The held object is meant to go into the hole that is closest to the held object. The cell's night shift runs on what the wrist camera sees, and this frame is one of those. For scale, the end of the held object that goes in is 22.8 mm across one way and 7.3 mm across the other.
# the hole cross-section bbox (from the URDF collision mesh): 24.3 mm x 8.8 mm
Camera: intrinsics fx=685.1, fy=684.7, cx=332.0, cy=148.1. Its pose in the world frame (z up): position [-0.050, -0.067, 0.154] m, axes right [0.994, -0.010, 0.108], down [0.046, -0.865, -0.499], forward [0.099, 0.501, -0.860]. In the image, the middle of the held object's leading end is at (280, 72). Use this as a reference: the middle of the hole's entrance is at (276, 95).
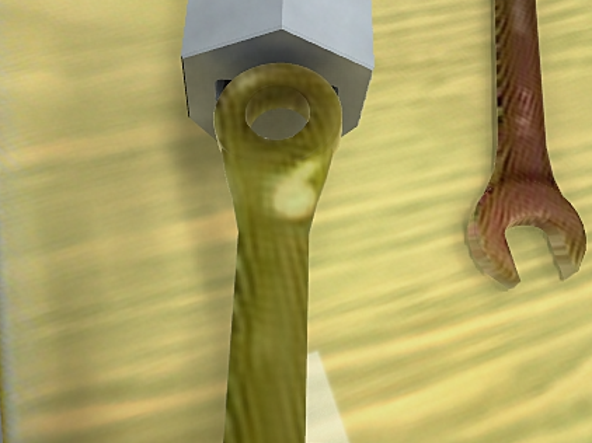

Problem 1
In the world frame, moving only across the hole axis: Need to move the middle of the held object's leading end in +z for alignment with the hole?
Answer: no
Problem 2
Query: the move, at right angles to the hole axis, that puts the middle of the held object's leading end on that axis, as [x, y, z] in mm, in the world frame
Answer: [-0.5, 0.0, -8.5]
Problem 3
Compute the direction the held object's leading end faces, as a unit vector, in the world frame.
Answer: [0.00, 1.00, -0.02]
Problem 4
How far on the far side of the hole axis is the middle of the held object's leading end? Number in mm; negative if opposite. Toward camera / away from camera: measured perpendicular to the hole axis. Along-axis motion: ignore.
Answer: -8
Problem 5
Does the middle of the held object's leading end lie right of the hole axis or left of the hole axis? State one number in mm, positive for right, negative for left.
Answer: +1
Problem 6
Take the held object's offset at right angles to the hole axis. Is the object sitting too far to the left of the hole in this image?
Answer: No
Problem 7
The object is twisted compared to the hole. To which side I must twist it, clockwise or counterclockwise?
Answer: Clockwise
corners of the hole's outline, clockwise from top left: (214, 78), (339, 86), (334, 110), (215, 104)
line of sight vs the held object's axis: 53°
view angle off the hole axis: 56°
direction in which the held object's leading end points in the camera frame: [-0.01, -0.86, 0.52]
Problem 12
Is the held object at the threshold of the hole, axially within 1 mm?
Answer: yes
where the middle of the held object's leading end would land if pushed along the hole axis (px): (280, 70)
